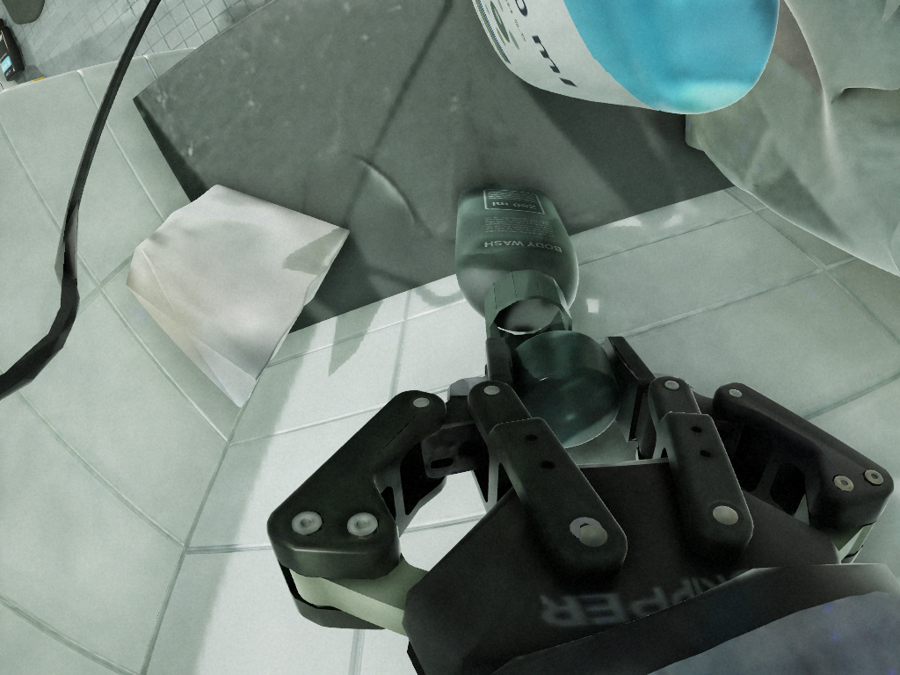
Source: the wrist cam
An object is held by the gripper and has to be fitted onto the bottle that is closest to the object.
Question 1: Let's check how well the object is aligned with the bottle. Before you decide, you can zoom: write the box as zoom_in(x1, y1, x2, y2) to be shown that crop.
zoom_in(470, 240, 660, 430)
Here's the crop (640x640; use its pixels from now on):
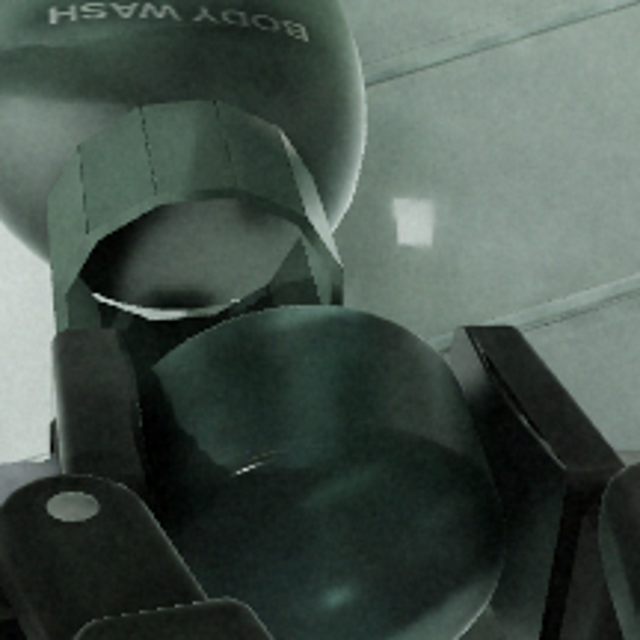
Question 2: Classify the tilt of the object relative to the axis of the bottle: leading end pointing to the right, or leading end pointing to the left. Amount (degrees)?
0°
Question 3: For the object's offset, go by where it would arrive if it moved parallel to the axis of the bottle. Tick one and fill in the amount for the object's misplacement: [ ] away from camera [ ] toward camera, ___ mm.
Away from camera, 7.5 mm
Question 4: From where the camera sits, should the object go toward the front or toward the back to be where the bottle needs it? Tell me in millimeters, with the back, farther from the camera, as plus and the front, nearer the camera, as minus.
-7.5 mm
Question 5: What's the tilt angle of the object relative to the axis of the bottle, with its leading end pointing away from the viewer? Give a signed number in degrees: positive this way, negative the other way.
+1
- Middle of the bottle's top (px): (199, 313)
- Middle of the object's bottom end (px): (288, 434)
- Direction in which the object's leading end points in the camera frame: [0.02, -0.57, 0.82]
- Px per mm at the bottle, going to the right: 9.0
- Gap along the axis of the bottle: 14.4 mm
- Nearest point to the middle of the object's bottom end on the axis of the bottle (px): (216, 395)
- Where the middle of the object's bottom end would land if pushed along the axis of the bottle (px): (268, 352)
